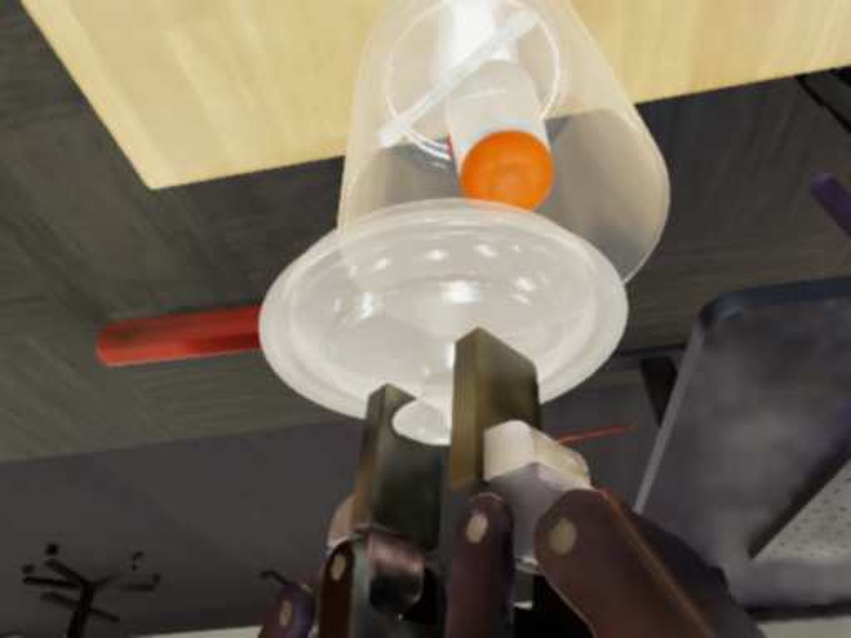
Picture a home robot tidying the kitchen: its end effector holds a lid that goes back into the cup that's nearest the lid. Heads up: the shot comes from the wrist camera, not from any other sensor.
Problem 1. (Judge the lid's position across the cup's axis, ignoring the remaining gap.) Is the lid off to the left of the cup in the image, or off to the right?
It's off to the left.

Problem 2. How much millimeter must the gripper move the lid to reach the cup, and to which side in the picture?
18.9 mm to the right

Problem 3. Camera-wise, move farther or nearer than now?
Nearer

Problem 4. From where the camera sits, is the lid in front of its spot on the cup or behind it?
behind

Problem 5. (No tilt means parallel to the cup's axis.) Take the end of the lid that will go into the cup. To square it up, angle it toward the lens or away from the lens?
Away from the lens

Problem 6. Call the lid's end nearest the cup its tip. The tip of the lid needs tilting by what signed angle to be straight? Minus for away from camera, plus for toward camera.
-4°

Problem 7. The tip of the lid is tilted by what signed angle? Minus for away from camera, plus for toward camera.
+4°
